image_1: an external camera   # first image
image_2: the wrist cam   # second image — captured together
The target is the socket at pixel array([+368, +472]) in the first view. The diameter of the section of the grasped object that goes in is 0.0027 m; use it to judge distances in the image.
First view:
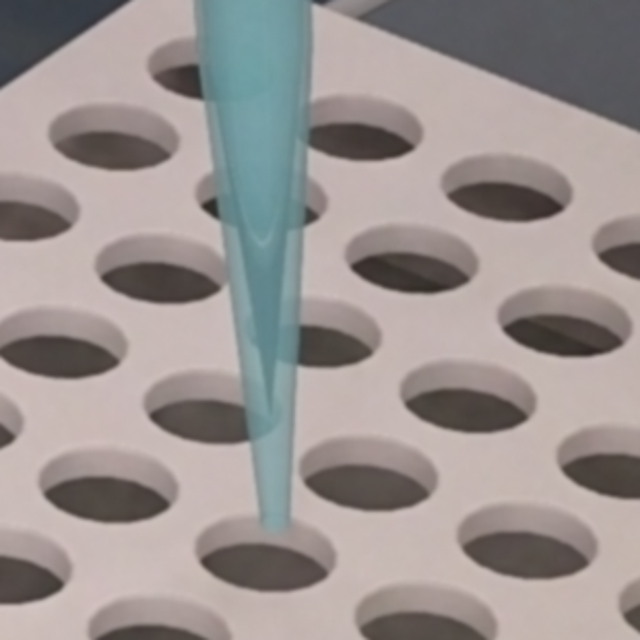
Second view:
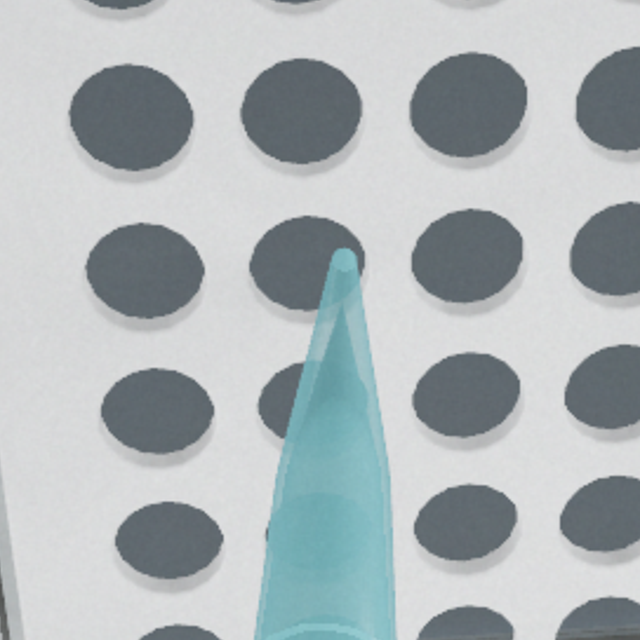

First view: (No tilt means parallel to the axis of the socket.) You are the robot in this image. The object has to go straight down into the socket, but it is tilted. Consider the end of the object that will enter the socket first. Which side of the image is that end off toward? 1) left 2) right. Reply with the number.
2
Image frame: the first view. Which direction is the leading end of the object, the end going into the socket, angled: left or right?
right
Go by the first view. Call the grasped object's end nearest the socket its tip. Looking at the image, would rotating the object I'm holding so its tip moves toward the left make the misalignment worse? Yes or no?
No
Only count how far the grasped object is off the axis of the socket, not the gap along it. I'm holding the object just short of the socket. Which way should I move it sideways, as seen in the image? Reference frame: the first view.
Right.
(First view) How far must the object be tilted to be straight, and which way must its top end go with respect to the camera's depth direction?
2.5 degrees, top end away from the camera
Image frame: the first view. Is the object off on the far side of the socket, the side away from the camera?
No
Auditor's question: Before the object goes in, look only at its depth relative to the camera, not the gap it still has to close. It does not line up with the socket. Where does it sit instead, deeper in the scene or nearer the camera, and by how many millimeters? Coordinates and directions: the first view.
Nearer the camera, 7 mm
